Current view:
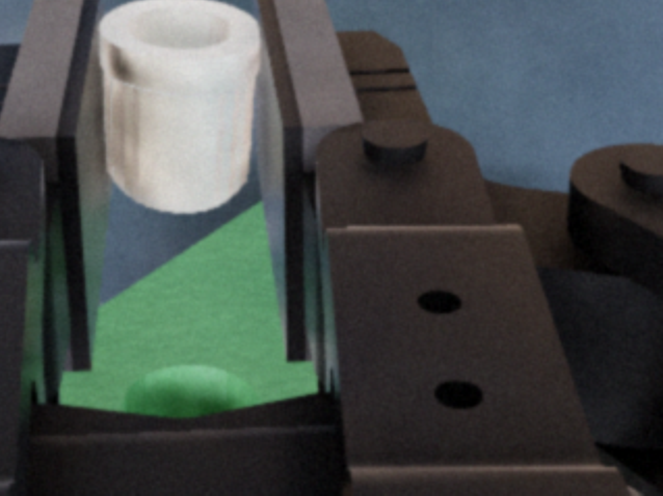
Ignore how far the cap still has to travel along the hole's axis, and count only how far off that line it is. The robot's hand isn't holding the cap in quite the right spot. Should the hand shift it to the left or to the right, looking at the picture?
It should shift it to the right.
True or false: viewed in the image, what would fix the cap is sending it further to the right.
True
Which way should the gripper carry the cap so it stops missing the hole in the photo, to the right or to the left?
It should carry it to the right.
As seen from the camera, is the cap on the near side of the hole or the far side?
near
